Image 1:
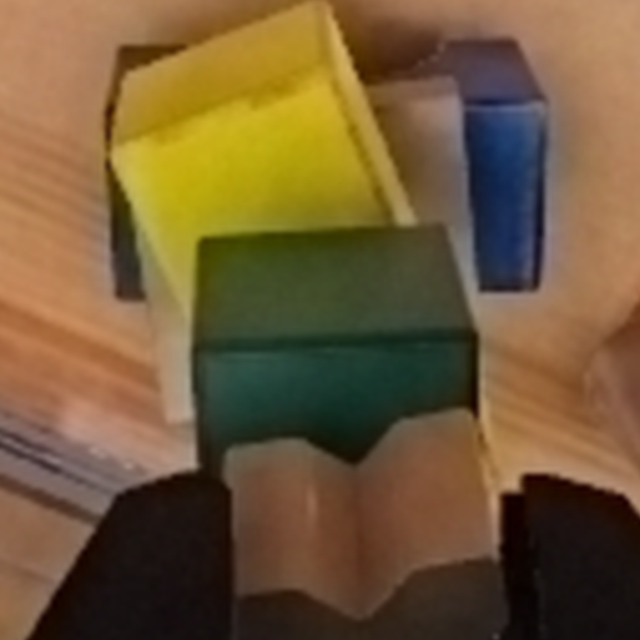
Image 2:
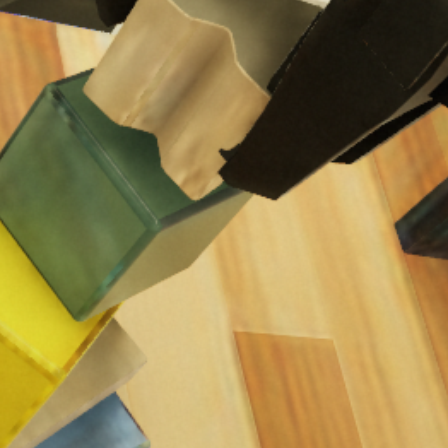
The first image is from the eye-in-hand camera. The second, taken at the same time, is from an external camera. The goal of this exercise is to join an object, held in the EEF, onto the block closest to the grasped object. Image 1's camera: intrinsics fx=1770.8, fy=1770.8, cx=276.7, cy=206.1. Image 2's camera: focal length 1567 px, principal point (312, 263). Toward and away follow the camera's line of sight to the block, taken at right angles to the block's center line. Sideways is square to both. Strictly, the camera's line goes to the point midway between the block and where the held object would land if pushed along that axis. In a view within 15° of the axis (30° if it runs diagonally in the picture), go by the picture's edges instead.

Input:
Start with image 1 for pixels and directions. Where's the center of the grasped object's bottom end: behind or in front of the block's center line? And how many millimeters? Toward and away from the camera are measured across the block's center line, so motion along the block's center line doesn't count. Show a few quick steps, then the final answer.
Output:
Image 1: leading end at (369, 531), block at (339, 465)
Image 2: leading end at (183, 116), block at (163, 129)
Let g be the gap along the axis, d the offset away from image 1's camera, and s the offset to the right in image 1
s ≈ 2.2 mm
In image 1 it looks 6.8 mm out along the axis: 0.51 g + 0.86 d - 0.01 s = 6.8
In image 2 it looks 3.6 mm out along the axis: 0.74 g - 0.64 d - 0.2 s = 3.6
Solving: g = 8.1 mm, d = 3.1 mm
=> behind, 3.1 mm
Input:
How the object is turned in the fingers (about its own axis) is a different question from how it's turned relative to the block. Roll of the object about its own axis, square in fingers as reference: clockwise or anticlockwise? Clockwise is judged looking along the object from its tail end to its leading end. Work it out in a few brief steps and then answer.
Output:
Across its leading end, its midline runs from (248, 550) to (491, 511)
Square in the fingers, that would run from (246, 534) to (493, 527)
So it's rolled about 9° anticlockwise
=> anticlockwise
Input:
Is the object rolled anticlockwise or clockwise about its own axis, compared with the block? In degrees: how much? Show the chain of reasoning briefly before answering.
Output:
Across its leading end, its midline runs from (248, 550) to (491, 511)
Matched to the block, that would run from (246, 535) to (493, 527)
So it's rolled about 8° anticlockwise
=> anticlockwise, 8°
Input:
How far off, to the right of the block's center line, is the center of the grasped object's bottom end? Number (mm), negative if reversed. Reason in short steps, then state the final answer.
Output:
Leading end at (369, 531), block at (339, 465)
Gap along the axis ≈ 8.1 mm
Pushed straight on, it lands at (364, 488)
Its miss has a component of 21.5 px to the right
Scale that way ≈ 9.63 px/mm
Offset = 21.5 / 9.63 = 2.2 mm
=> 2.2
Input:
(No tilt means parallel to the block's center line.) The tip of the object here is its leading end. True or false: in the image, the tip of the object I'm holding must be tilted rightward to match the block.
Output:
False
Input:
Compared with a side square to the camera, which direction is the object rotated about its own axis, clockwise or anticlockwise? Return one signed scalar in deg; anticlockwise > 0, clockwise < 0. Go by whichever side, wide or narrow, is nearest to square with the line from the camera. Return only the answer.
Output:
7
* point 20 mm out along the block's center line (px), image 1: (351, 576)
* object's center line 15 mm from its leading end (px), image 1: (375, 623)
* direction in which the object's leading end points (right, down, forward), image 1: [0.01, -0.40, 0.92]
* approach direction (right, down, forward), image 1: [-0.02, -0.38, 0.93]
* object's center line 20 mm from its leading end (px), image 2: (243, 32)
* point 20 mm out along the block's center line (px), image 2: (223, 52)
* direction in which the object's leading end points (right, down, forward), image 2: [-0.49, 0.55, 0.68]
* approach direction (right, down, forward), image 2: [-0.52, 0.53, 0.67]
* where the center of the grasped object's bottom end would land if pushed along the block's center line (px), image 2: (160, 146)
